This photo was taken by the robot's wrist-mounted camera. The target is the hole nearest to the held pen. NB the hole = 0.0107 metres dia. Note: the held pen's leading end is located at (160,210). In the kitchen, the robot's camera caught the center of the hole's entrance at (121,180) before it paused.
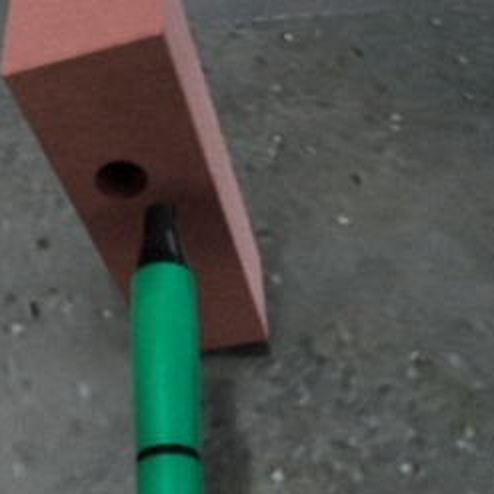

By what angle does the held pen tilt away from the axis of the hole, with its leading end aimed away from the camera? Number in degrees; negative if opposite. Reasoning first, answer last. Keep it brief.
Leading end at (160,210)
50 mm back along its center line: (167,440)
If it were straight, that would be at (164,438)
The difference has a component of 2.4 px away from the camera
At about 2.82 px/mm, that's 2.4 / 2.82 = 0.9 mm
Its rear end leans asin(0.9 / 50) = 1° that way, so its leading end points toward the camera
So: -1
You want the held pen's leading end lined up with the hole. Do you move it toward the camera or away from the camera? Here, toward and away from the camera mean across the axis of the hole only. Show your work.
Leading end at (160,210), hole at (121,180)
Gap along the axis ≈ 5.4 mm
Pushed straight in, it lands at (159,190)
Its miss has a component of 10.2 px away from the camera
Scale that way ≈ 3.54 px/mm
Offset = 10.2 / 3.54 = 2.9 mm
So: Toward
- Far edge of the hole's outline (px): (121,199)
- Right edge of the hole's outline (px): (148,180)
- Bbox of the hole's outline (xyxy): [94, 160, 148, 199]
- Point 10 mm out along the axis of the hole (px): (120,218)
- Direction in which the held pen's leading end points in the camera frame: [0.00, -0.83, 0.56]
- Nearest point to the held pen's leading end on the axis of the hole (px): (120,200)
